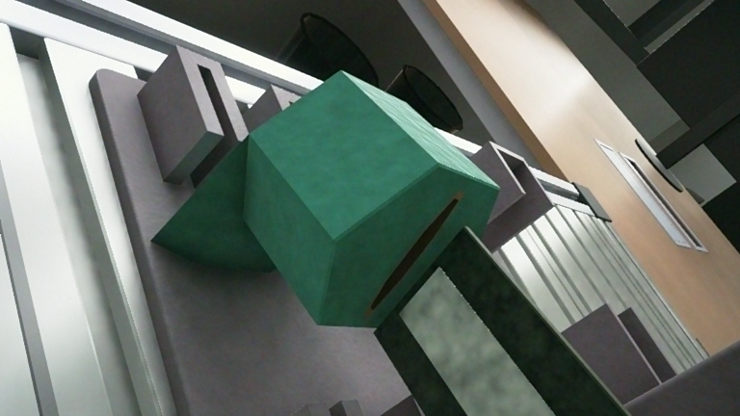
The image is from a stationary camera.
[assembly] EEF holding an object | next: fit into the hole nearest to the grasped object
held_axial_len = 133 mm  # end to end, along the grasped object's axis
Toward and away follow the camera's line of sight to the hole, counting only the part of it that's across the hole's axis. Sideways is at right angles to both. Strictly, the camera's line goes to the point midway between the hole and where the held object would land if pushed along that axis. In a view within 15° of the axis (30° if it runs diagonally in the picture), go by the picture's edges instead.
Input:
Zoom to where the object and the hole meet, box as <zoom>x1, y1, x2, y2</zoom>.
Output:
<zoom>280, 106, 590, 416</zoom>
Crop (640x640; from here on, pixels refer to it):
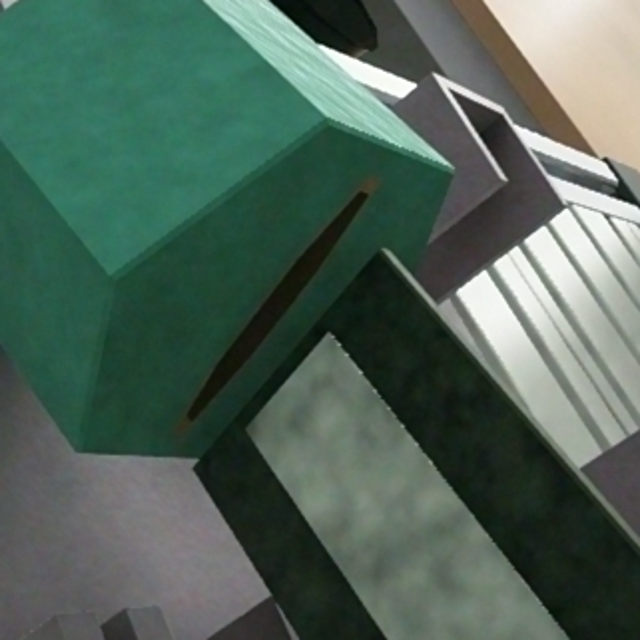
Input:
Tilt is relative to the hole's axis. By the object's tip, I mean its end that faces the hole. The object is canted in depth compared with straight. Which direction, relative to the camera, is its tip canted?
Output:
Away from the camera
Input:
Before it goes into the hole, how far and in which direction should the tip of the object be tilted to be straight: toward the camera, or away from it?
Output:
4° toward the camera
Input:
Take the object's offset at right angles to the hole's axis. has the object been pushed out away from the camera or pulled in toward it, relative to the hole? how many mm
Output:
pulled in toward the camera, 1.6 mm
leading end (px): [287, 362]
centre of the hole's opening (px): [272, 310]
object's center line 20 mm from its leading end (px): [397, 512]
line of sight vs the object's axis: 59 degrees
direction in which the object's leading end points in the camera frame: [-0.46, -0.62, 0.63]
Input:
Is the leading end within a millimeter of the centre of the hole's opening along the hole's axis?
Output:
no
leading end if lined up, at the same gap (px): [309, 352]
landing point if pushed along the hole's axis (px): [250, 320]
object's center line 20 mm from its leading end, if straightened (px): [412, 506]
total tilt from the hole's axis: 5 degrees
